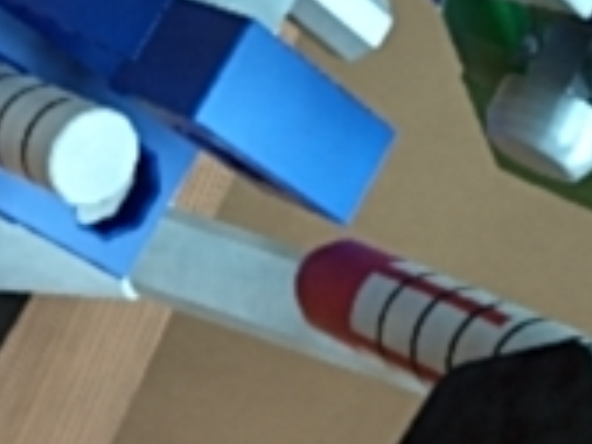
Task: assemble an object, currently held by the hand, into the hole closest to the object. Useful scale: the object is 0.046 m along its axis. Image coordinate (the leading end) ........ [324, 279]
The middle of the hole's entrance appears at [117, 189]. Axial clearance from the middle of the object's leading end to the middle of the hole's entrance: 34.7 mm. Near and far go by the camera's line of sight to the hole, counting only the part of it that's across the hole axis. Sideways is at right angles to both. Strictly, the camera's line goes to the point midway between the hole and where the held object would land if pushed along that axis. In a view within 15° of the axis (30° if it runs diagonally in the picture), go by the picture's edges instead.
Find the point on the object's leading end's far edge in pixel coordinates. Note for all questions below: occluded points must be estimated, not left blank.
[355, 293]
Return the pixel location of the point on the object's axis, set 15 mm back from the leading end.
[414, 321]
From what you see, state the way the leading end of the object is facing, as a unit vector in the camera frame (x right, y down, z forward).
[-0.63, -0.11, 0.77]
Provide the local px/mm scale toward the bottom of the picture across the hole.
9.6
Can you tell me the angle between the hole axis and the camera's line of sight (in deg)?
39
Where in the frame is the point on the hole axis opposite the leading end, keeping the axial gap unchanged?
[335, 286]
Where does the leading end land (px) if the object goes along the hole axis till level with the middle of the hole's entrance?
[106, 182]
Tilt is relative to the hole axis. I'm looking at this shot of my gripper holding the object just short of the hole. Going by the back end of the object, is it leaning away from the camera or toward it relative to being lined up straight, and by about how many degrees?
Toward the camera, 12°
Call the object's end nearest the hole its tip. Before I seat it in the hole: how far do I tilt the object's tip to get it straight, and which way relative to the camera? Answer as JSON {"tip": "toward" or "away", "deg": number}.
{"tip": "toward", "deg": 12}
